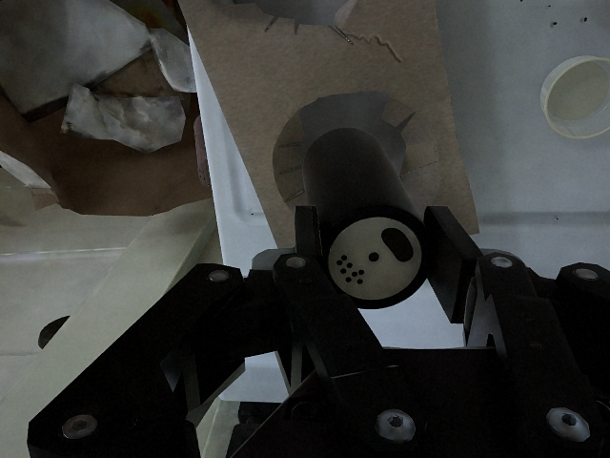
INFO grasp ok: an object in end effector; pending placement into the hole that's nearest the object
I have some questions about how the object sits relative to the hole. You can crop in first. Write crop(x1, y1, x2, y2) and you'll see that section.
crop(130, 0, 470, 340)
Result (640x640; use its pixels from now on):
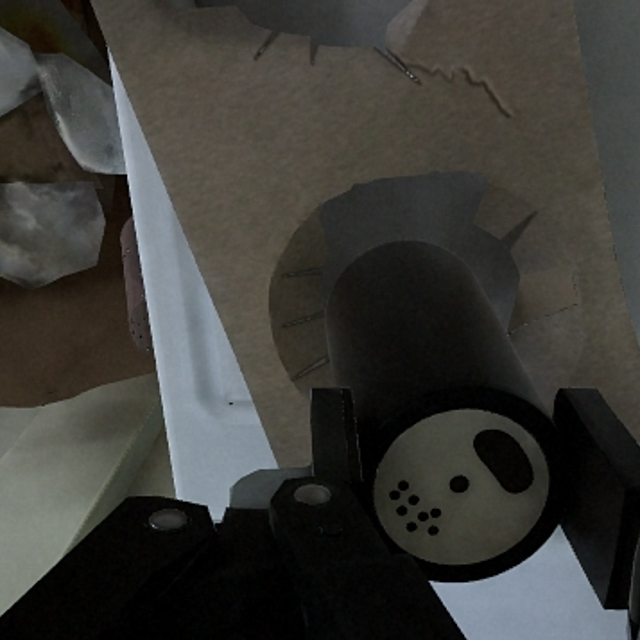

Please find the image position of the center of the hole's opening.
(425, 318)

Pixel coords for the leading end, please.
(404, 317)

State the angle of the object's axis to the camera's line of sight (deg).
19°

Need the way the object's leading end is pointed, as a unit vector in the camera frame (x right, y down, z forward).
[-0.03, -0.42, 0.91]

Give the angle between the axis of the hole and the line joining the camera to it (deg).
23°

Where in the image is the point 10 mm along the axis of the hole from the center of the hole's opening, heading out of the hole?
(424, 333)

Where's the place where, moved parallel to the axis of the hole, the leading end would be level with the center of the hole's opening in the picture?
(406, 298)

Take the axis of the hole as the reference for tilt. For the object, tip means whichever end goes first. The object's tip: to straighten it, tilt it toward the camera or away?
Toward, by 5°.

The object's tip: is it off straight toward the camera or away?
Away, by 5°.

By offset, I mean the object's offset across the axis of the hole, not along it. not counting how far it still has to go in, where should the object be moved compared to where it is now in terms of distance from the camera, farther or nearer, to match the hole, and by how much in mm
farther, 5 mm

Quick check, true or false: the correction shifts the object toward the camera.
False

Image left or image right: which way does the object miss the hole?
Image left

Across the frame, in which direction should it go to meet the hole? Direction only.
right

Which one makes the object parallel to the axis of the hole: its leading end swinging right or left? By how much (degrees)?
right, 8°

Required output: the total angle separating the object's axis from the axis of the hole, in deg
9°
